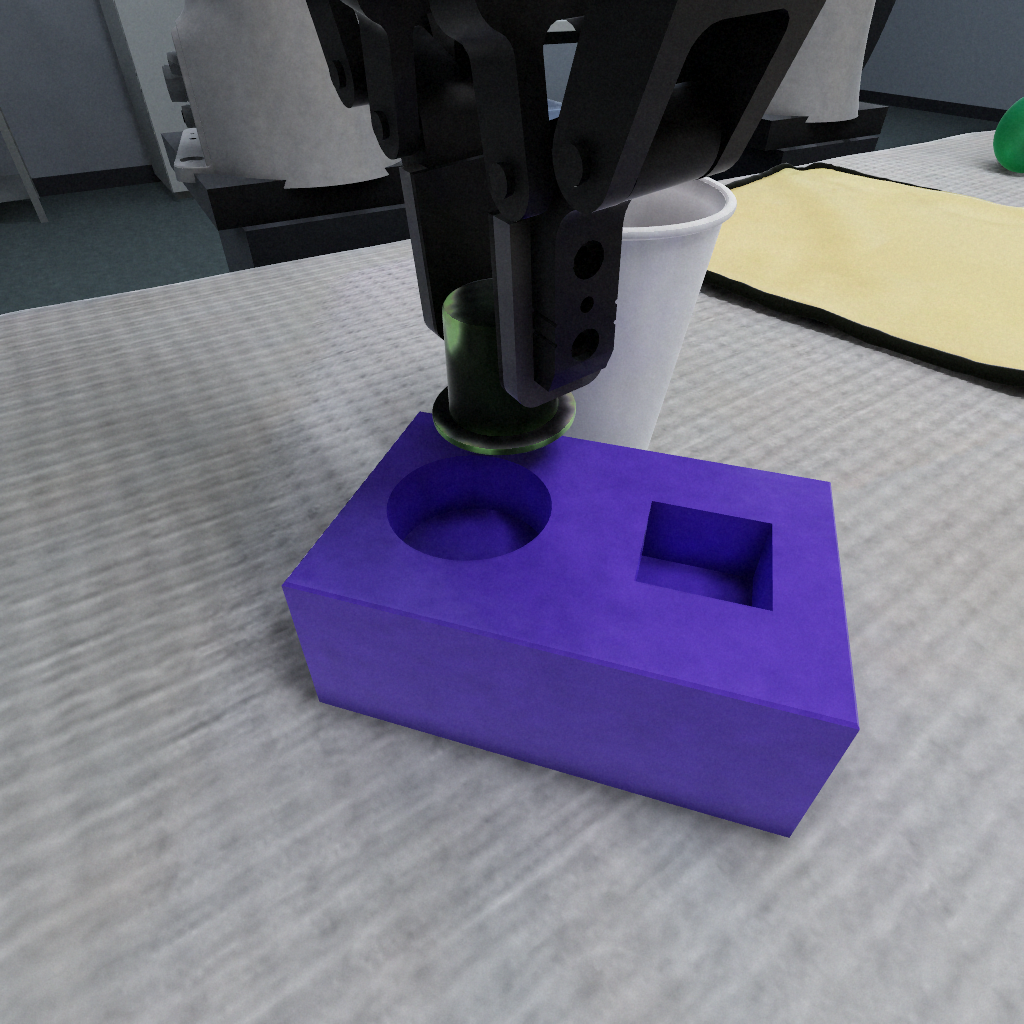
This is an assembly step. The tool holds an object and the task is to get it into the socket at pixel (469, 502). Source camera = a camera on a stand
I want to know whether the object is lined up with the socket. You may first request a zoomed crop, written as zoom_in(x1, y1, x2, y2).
zoom_in(290, 190, 720, 620)
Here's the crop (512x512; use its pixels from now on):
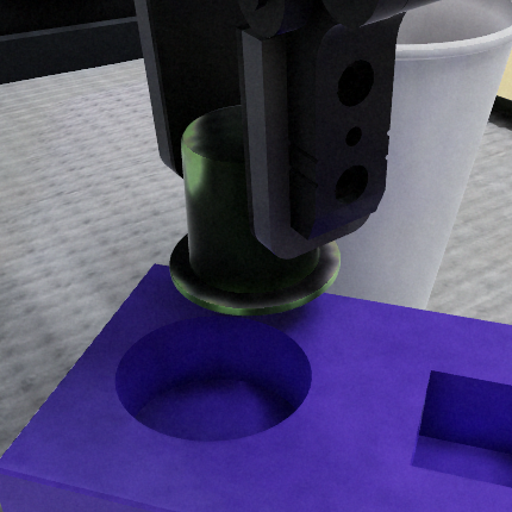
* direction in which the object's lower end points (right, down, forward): [0.04, 0.72, 0.69]
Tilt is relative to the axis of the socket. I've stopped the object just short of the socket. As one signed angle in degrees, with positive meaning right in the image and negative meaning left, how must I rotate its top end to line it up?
2.9°
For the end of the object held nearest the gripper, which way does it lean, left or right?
left
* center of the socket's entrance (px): [213, 372]
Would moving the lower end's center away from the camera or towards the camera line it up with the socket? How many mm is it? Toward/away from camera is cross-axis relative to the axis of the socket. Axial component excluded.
towards, 21.8 mm
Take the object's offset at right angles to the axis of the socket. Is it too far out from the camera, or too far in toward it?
Too far out from the camera, 21.8 mm.
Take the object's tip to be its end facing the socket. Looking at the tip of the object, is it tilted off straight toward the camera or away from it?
Away
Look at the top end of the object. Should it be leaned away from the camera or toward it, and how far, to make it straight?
Away from the camera, 3.1 degrees
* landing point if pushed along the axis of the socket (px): [255, 306]
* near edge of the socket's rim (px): [213, 441]
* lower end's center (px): [255, 263]
